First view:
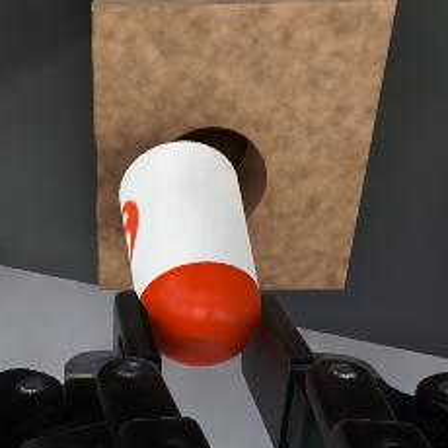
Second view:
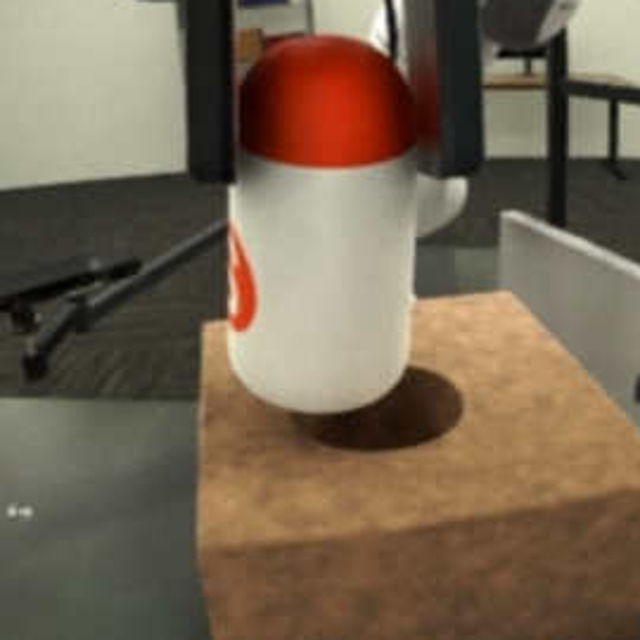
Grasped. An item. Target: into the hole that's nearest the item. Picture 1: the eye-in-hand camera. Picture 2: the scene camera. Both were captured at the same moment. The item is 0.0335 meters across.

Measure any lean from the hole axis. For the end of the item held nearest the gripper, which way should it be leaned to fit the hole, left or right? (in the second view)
left
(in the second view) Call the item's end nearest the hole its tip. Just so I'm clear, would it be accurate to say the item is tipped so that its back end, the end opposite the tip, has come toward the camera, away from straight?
Yes
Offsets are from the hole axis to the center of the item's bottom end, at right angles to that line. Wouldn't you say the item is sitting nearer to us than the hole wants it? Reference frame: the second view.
No
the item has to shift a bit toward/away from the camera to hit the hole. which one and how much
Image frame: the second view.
toward, 1.5 mm
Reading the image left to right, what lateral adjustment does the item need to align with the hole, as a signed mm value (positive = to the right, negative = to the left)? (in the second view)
+10.5 mm
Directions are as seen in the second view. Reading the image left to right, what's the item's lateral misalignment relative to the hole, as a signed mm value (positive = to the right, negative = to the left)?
-10.5 mm
